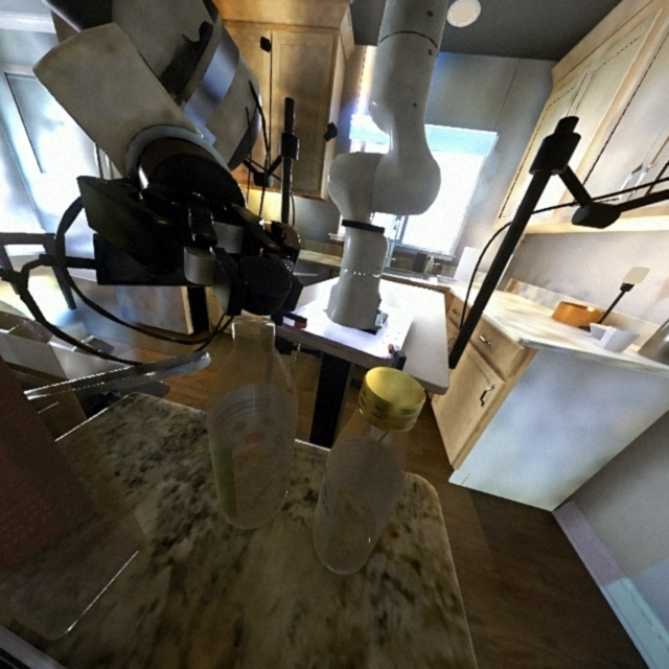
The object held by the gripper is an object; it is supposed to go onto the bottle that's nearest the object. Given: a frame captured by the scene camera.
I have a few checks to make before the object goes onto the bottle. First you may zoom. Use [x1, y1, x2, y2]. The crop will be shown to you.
[220, 250, 330, 360]
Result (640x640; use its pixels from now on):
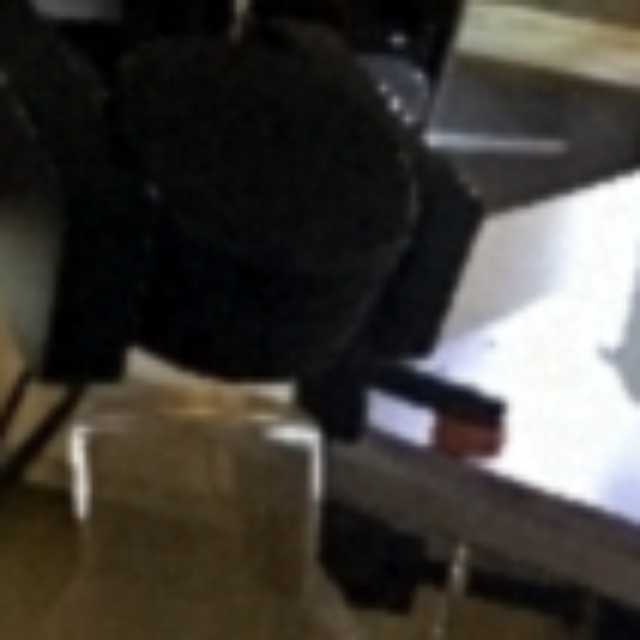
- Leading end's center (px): (219, 270)
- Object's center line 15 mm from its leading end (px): (263, 167)
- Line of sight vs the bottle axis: 65°
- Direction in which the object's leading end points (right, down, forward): [-0.53, 0.53, 0.67]
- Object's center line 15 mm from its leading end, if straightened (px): (218, 122)
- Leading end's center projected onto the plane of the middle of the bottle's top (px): (219, 427)
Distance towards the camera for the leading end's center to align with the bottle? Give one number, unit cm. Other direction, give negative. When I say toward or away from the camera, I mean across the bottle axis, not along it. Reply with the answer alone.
0.09
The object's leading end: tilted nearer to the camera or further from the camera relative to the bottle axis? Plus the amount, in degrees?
Further, 29°
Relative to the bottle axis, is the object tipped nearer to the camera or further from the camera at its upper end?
Nearer
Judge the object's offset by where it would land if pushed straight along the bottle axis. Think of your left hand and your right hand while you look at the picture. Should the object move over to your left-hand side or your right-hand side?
It should move over to the left-hand side.
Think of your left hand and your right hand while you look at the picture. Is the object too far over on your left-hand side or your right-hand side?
It's too far over on the right-hand side.
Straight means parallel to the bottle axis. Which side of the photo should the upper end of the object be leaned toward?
The left.
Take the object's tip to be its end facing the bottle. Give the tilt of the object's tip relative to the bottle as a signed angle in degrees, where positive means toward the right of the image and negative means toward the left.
-15°
